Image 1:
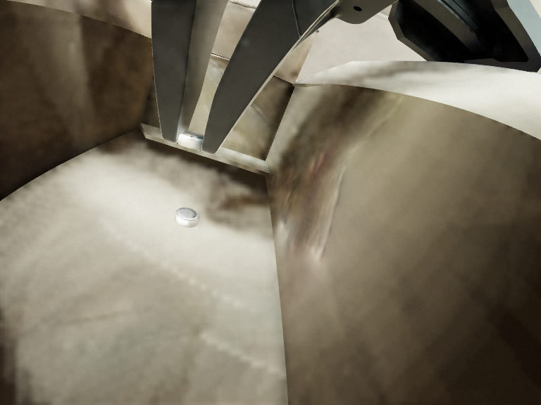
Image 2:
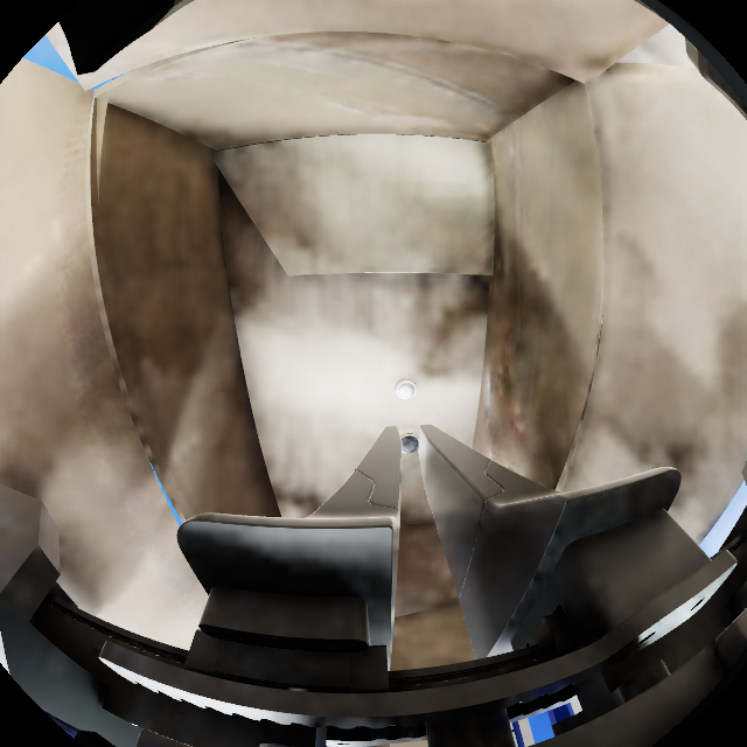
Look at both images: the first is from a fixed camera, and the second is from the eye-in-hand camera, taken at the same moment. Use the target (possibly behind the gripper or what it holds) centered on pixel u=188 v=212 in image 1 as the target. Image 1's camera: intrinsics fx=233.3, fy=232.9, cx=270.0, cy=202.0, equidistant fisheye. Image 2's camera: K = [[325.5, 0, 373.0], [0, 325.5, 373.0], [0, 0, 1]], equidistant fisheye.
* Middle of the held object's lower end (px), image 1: [191, 145]
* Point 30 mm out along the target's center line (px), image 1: [210, 127]
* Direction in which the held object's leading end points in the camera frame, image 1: [-0.34, 0.88, 0.33]
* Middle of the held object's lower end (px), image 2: [407, 438]
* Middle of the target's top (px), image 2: [406, 391]
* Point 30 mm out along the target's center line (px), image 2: [419, 433]
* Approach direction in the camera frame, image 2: [-0.05, -0.40, 0.91]
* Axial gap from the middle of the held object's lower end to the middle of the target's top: 24.6 mm
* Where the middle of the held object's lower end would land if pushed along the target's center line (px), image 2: [399, 403]
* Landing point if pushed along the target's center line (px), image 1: [175, 217]

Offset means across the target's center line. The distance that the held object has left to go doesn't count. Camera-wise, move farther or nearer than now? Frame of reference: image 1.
Farther

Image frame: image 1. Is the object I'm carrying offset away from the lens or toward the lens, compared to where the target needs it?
It's offset toward the lens.

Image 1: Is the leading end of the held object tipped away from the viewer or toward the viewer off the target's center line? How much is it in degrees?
Toward, 4.8°

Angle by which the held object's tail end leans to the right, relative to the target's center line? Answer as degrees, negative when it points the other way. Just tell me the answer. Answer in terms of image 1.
0.1

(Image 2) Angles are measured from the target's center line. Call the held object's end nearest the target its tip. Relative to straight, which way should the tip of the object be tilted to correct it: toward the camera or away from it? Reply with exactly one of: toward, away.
toward

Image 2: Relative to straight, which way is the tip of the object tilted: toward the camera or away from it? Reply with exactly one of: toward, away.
away
